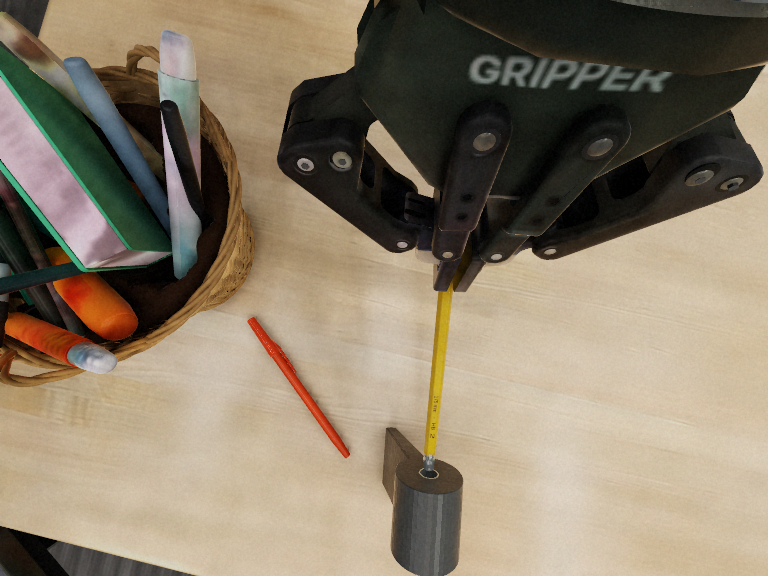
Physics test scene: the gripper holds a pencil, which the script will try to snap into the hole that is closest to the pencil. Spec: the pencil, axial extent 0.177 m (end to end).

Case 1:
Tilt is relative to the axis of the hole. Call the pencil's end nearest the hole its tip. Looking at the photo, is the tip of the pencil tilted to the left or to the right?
To the left.
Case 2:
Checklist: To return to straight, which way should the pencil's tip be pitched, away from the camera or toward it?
The tip should be pitched 21.3° toward the camera.
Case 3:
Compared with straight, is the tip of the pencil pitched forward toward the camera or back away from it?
The tip is pitched back away from the camera.
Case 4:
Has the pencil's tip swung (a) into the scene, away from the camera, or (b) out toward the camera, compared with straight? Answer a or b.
a
